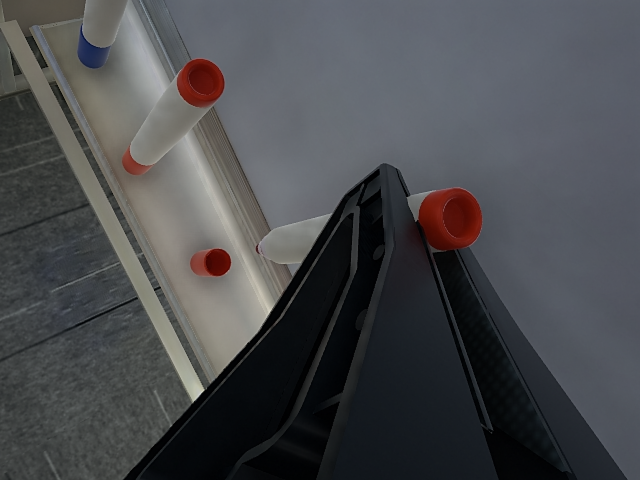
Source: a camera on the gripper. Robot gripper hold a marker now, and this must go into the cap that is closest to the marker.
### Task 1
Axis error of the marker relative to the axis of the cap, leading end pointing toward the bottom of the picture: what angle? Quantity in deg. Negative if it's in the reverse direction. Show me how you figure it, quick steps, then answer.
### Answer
Leading end at (257, 249)
50 mm back along its center line: (328, 238)
If it were straight, that would be at (329, 241)
The difference has a component of 3.5 px toward the top of the picture
At about 4.15 px/mm, that's 3.5 / 4.15 = 0.8 mm
Its rear end leans asin(0.8 / 50) = 1° that way, so its leading end points toward the bottom of the picture
Answer: +1

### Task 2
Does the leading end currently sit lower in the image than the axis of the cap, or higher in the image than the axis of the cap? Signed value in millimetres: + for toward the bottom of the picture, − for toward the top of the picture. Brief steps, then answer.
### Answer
Leading end at (257, 249), cap at (217, 262)
Gap along the axis ≈ 30.3 mm
Pushed straight in, it lands at (230, 252)
Its miss has a component of 9.1 px toward the top of the picture
Scale that way ≈ 2.65 px/mm
Offset = 9.1 / 2.65 = 3.4 mm
Answer: -3.4

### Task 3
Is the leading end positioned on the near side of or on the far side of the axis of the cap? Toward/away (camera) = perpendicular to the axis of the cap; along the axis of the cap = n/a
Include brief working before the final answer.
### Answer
Leading end at (257, 249), cap at (217, 262)
Gap along the axis ≈ 30.3 mm
Pushed straight in, it lands at (230, 252)
Its miss has a component of 13.3 px to the far side
Scale that way ≈ 2.59 px/mm
Offset = 13.3 / 2.59 = 5.1 mm
Answer: far side

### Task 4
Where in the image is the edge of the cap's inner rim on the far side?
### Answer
(229, 261)

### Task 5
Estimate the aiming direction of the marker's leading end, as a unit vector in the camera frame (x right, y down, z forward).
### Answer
[-0.45, 0.07, 0.89]

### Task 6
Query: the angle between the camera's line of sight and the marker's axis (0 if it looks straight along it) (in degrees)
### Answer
20

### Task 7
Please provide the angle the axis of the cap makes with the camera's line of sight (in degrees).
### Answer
16
